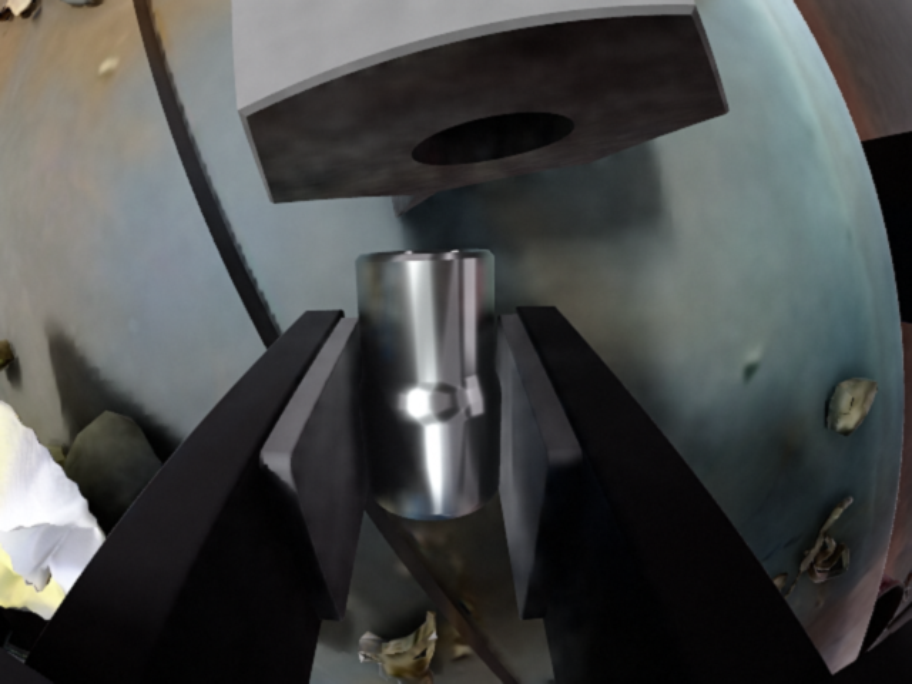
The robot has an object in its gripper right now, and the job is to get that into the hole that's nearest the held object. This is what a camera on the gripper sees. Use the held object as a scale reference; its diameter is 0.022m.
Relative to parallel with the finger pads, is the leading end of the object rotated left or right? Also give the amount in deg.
Left, 1°
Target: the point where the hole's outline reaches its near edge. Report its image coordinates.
(498, 115)
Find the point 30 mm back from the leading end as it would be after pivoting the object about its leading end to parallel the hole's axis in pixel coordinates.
(464, 444)
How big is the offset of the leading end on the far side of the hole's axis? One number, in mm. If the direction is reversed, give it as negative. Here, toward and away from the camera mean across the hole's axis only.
-0.5
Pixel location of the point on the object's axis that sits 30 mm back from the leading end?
(432, 442)
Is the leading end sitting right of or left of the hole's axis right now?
Left
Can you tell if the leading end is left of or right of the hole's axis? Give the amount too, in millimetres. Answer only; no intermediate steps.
Left, 12.9 mm
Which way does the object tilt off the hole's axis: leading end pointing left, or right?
Right
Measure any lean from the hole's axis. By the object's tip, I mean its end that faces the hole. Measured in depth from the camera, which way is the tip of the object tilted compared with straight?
Toward the camera
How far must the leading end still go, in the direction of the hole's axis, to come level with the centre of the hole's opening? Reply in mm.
14.0 mm
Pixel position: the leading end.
(424, 251)
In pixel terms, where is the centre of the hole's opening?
(493, 141)
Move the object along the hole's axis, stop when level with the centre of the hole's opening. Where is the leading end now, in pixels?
(405, 158)
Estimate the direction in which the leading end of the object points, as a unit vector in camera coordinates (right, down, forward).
[-0.02, -0.97, -0.24]
